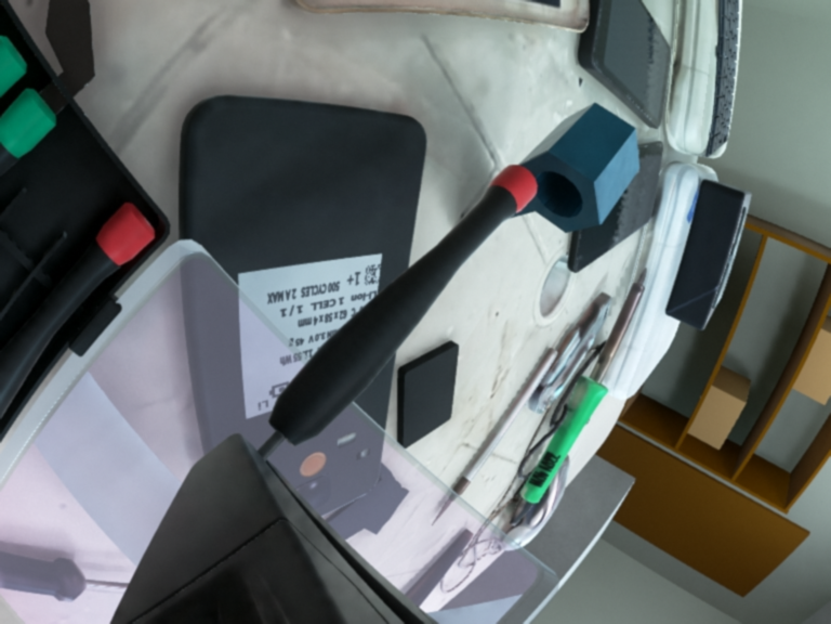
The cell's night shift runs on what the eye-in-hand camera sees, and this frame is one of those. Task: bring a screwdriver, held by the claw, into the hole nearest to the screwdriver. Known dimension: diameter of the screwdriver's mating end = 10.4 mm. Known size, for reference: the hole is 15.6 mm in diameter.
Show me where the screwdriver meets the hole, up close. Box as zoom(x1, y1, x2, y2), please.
zoom(410, 40, 660, 290)
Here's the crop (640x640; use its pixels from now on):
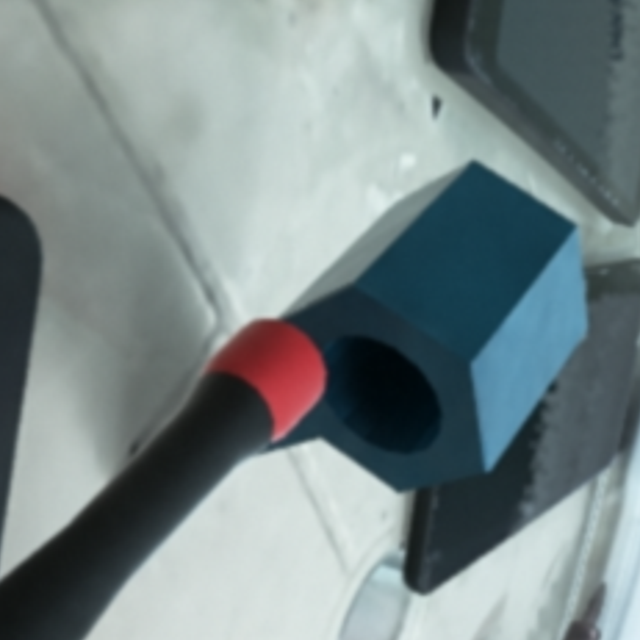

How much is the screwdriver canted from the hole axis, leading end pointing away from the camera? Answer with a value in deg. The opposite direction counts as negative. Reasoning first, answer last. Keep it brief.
If it were straight, the screwdriver would be seen about 51° from end-on
It's seen about 39° from end-on
Its tail end leans 51 - 39 = 12° nearer to the camera, so its leading end points further from the camera
Final answer: 12

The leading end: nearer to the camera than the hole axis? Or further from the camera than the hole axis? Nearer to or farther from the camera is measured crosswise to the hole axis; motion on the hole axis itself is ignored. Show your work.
Leading end at (282, 360), hole at (378, 396)
Gap along the axis ≈ 9.4 mm
Pushed straight in, it lands at (329, 312)
Its miss has a component of 28.7 px nearer to the camera
Scale that way ≈ 6.06 px/mm
Offset = 28.7 / 6.06 = 4.7 mm
Final answer: nearer

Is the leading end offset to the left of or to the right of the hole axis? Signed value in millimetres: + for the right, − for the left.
-9.9

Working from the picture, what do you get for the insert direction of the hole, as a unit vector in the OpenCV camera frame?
[0.65, -0.70, 0.28]

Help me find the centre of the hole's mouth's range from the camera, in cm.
12.2 cm

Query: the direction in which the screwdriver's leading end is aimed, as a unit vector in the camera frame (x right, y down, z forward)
[0.59, -0.65, 0.47]

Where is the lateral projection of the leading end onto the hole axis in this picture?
(334, 446)
